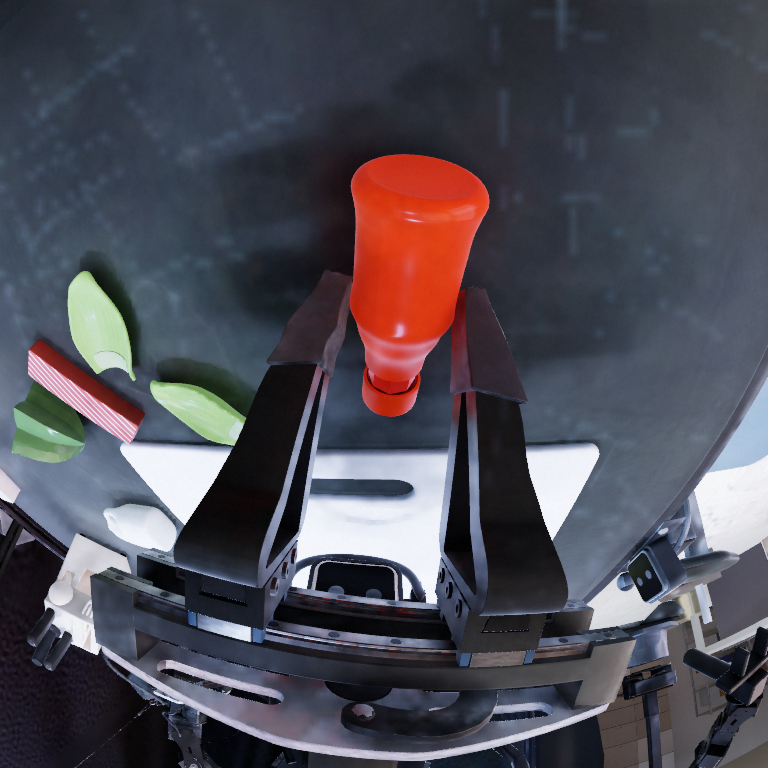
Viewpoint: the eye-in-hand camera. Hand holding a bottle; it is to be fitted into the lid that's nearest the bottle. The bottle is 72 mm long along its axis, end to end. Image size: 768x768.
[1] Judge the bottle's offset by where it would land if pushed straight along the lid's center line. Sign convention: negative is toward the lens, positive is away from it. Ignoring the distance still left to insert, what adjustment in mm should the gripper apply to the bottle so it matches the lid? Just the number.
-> 3.6

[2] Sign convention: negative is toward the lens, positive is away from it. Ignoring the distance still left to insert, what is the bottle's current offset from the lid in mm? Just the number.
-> -3.6

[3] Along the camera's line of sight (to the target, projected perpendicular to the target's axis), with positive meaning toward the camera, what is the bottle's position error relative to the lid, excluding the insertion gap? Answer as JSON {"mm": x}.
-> {"mm": 3.6}

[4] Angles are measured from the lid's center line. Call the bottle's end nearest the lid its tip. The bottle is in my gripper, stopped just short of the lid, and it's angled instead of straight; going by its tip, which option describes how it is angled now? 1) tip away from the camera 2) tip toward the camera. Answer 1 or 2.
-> 1
